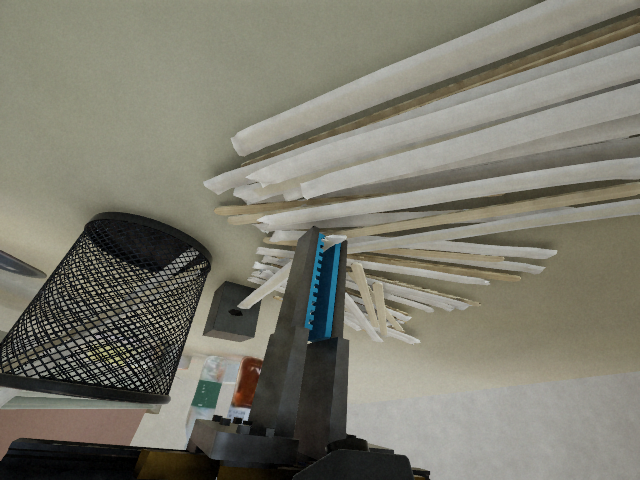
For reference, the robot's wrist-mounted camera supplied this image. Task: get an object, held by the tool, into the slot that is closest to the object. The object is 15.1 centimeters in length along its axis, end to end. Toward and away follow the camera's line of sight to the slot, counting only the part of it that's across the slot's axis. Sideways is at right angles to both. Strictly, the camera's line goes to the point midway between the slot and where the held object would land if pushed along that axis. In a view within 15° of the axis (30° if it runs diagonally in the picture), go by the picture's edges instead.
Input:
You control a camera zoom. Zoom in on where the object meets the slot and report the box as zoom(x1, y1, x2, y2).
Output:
zoom(200, 270, 300, 370)
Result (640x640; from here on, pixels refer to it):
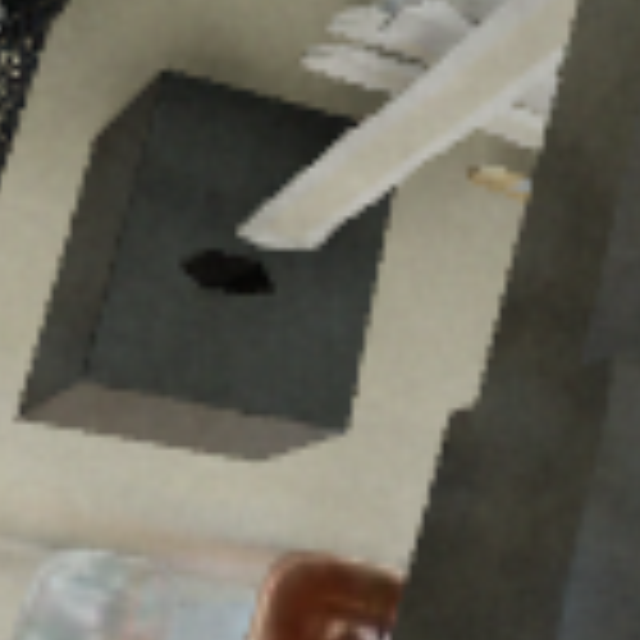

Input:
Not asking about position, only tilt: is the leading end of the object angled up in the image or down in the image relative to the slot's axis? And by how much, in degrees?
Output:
2.1 degrees down

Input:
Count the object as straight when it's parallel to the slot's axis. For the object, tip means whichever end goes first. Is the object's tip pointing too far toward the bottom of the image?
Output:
Yes

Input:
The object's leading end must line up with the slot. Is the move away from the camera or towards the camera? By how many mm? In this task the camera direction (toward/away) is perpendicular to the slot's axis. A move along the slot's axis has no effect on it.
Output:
7.0 mm towards

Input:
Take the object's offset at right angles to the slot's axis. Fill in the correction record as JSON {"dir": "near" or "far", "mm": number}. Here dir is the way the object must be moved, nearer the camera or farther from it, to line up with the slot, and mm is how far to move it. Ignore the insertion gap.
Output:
{"dir": "near", "mm": 7.0}
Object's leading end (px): (272, 239)
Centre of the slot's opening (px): (228, 274)
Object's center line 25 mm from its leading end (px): (333, 193)
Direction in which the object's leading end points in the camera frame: [-0.51, 0.41, 0.75]
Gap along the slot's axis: 1.2 mm
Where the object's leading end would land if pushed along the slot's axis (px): (269, 241)
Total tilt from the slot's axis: 2.1 degrees
